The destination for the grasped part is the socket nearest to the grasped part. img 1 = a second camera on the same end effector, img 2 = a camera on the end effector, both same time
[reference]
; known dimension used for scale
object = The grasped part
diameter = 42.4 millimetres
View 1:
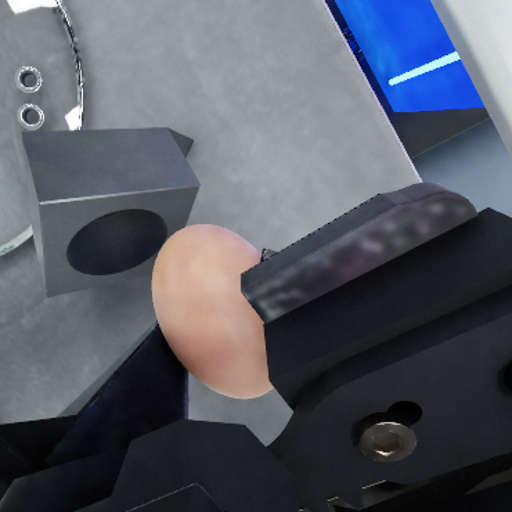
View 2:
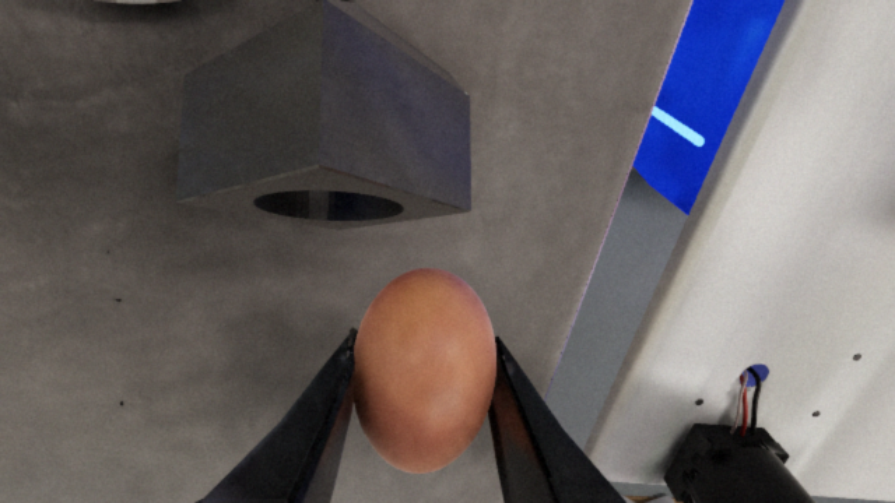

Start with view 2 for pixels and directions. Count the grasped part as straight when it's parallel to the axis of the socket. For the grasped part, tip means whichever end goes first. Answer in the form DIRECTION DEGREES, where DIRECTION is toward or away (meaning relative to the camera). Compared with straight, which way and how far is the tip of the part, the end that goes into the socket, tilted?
toward 11

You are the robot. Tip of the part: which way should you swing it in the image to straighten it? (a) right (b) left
b

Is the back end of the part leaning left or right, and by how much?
Left, 3°

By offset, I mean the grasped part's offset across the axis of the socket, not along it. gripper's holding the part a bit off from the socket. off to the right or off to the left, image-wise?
to the right

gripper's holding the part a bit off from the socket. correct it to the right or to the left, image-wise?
to the left

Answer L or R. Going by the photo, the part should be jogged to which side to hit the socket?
L

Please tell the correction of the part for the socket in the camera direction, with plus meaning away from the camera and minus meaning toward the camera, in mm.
+6.6 mm

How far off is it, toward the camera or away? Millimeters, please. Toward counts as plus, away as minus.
+6.6 mm

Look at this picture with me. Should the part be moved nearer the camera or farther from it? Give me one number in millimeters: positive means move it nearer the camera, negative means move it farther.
-6.6 mm
